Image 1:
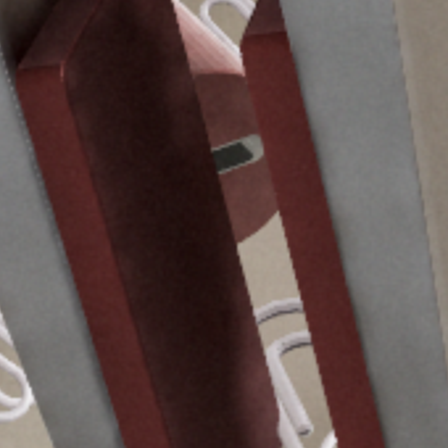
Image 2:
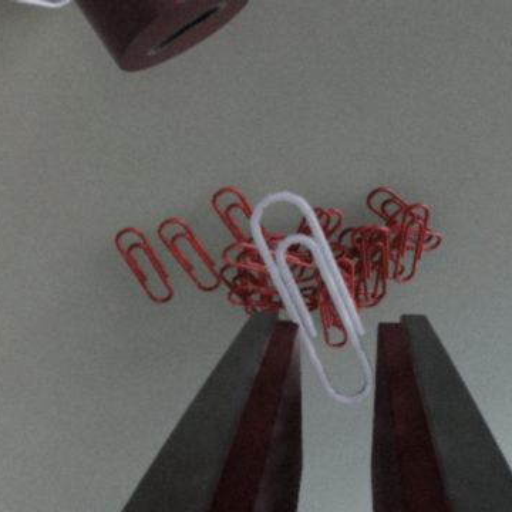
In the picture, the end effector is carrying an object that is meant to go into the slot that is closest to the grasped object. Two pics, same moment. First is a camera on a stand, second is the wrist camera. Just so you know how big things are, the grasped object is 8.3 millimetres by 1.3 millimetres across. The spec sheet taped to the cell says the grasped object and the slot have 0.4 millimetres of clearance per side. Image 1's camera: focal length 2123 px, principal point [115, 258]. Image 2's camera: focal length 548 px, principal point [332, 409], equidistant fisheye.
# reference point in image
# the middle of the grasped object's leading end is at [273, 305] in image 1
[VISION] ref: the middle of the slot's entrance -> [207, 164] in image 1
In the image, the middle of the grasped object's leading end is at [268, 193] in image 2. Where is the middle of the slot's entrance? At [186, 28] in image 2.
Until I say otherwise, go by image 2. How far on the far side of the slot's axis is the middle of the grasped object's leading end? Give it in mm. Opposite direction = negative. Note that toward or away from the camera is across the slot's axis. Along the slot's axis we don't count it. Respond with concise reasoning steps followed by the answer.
Image 2: leading end at [268, 193], slot at [186, 28]
Image 1: leading end at [273, 305], slot at [207, 164]
Let g be the gap along the axis, d the offset away from image 2's camera, and s the offset to the right in image 2
s ≈ -2.4 mm
In image 2 it looks 22.3 mm out along the axis: 0.95 g + 0.31 d + 0.01 s = 22.3
In image 1 it looks 12.0 mm out along the axis: 0.48 g + 0.73 d + 0.48 s = 12.0
Solving: g = 22.4 mm, d = 3.3 mm
Answer: 3.3
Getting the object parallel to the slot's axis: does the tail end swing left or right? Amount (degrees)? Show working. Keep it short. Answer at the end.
Leading end at [268, 193]
30 mm back along its center line: [361, 399]
If it were straight, that would be at [386, 386]
The difference has a component of 27.9 px left
At about 7.3 px/mm, that's 27.9 / 7.3 = 3.8 mm
Its tail end leans asin(3.8 / 30) = 7° that way, so its leading end points right
Answer: 7 degrees right
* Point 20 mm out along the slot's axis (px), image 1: [287, 253]
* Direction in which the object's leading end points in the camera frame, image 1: [-0.16, -0.43, 0.89]
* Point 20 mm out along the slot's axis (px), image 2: [275, 165]
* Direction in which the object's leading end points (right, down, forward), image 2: [-0.39, -0.82, -0.42]
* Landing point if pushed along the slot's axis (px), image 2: [172, 45]
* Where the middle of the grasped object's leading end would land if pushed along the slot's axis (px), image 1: [185, 200]
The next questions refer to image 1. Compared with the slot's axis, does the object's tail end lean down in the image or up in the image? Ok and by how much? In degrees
1 degree down
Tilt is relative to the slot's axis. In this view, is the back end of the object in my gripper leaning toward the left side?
Yes
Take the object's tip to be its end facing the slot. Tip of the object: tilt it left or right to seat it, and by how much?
Left by 7°
